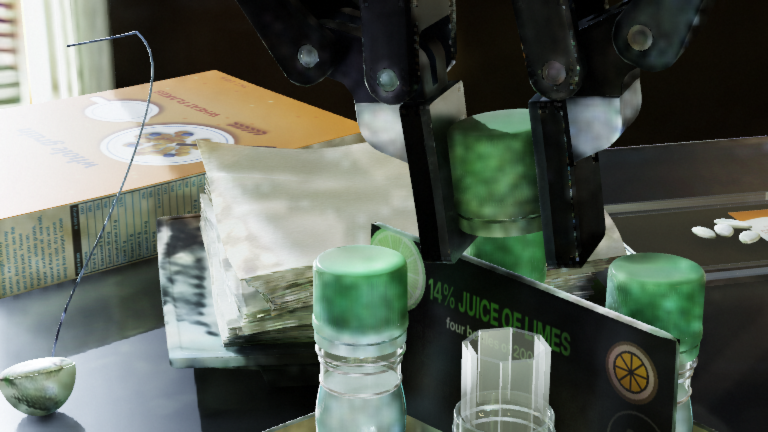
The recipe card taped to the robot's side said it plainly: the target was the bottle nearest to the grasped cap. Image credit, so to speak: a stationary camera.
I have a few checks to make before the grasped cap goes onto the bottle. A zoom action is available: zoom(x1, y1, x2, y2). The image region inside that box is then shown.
zoom(270, 32, 670, 432)
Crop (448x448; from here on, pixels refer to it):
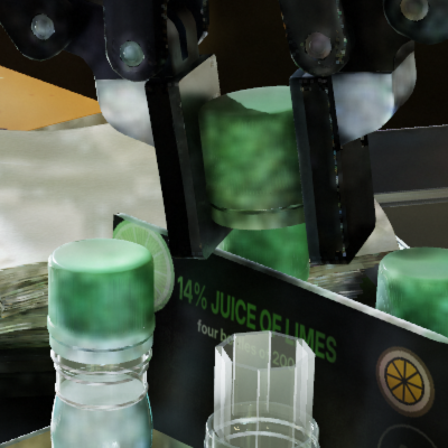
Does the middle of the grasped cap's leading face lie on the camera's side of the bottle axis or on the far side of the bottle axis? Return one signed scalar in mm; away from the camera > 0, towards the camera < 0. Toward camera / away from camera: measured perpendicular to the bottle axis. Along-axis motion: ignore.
-0.1
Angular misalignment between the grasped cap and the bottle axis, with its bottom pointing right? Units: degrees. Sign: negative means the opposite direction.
8
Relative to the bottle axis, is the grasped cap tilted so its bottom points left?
No
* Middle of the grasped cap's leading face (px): (272, 209)
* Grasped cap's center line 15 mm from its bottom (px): (264, 138)
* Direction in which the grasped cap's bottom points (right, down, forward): [0.14, 0.95, 0.29]
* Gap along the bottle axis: 31.3 mm
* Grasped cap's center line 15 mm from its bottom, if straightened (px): (275, 138)
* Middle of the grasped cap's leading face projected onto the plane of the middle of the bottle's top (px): (267, 350)
